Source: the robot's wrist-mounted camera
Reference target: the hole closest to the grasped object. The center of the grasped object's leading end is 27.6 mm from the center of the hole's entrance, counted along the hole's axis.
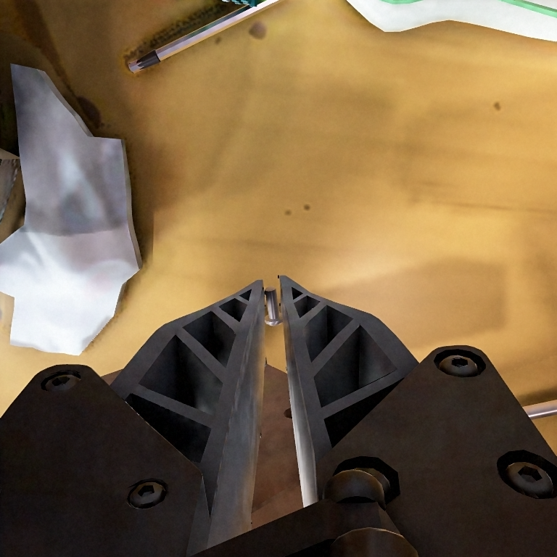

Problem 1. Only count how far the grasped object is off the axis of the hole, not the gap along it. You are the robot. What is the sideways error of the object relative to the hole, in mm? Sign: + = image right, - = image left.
-1.8 mm
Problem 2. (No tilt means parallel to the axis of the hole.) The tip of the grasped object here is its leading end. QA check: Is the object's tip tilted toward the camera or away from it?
The tip is tilted 6° away from the camera.
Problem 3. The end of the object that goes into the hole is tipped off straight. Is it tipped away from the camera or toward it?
away
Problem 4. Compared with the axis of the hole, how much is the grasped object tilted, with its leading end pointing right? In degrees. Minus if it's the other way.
1
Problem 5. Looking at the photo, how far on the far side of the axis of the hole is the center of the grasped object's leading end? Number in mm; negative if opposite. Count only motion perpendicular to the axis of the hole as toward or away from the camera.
-4.1
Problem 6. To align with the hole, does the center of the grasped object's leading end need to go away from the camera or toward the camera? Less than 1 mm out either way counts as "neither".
away
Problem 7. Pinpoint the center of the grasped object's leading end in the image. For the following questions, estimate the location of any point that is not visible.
[275, 323]
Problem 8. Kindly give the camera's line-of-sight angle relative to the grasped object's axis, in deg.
64°
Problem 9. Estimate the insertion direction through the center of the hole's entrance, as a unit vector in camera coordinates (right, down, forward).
[0.13, 0.96, 0.25]
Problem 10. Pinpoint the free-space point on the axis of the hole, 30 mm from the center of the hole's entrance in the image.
[280, 308]
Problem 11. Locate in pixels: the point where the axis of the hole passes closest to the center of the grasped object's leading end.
[281, 317]
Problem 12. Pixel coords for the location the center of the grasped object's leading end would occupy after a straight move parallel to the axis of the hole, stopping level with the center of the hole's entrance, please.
[289, 421]
